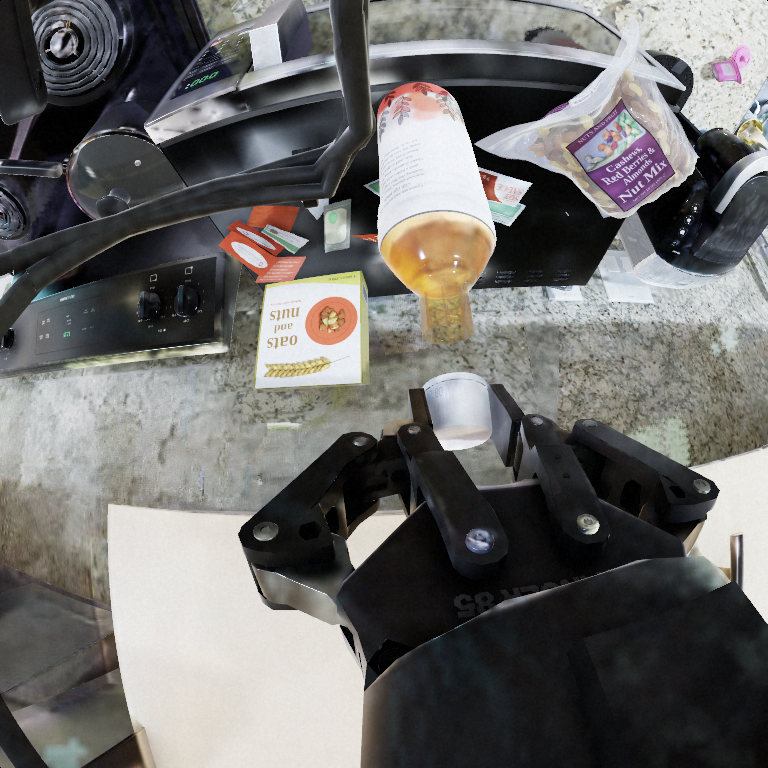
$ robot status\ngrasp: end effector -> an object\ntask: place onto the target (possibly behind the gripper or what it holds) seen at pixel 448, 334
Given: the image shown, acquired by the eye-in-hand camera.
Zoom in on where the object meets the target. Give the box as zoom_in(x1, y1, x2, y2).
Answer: zoom_in(370, 290, 560, 480)
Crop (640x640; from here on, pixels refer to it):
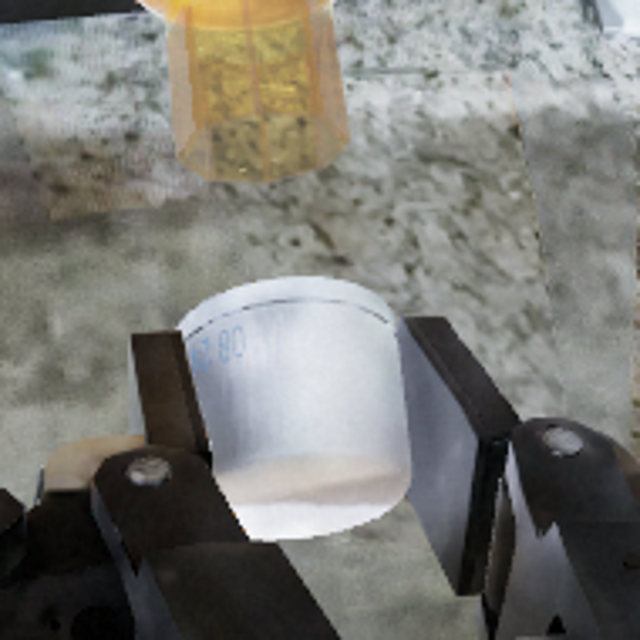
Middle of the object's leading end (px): [283, 337]
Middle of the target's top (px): [263, 150]
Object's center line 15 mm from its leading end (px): [294, 435]
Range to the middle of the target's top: 18.5 cm
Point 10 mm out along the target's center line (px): [271, 213]
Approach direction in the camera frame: [-0.05, -0.95, 0.32]
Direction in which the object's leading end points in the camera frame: [0.00, -0.86, 0.52]
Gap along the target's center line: 29 mm
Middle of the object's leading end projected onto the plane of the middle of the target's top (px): [261, 147]
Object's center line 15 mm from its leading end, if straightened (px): [294, 443]
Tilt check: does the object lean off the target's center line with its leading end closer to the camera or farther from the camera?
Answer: Farther
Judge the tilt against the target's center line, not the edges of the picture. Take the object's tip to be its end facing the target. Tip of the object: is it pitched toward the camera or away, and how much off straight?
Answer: Away, 13°
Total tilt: 13 degrees
